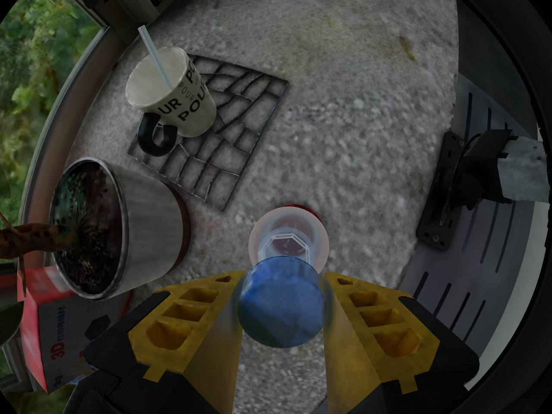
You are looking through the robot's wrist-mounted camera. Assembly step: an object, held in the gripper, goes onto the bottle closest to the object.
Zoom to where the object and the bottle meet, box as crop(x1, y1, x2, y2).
crop(200, 250, 350, 400)
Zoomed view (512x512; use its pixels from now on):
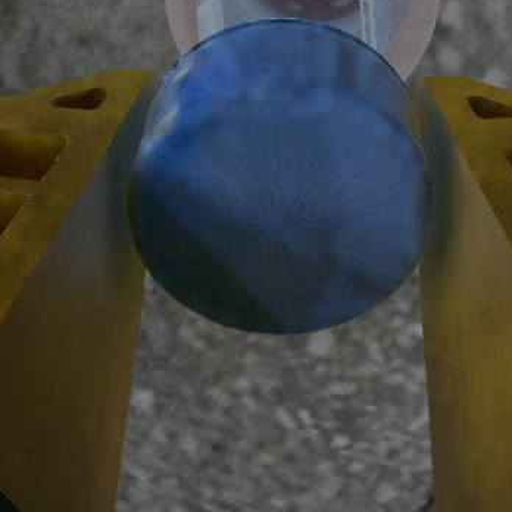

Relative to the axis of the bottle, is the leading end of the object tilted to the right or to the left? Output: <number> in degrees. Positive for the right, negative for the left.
-2.8

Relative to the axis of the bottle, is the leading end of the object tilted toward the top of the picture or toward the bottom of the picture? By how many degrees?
Up, 9.8°

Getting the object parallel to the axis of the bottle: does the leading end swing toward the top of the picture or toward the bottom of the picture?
Down

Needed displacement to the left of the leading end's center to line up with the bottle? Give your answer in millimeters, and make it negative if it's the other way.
1

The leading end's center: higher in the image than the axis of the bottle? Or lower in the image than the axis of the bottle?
Lower

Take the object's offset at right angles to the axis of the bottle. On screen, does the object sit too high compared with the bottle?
No

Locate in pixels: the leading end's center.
(282, 141)

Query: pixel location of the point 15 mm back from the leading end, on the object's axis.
(280, 206)

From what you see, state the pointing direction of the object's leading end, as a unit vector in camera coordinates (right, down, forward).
[0.04, -0.10, 0.99]

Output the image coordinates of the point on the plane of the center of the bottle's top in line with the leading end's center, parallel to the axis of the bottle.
(290, 104)

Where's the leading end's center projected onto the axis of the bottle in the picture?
(277, 65)

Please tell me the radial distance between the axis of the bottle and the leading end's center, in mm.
9 mm
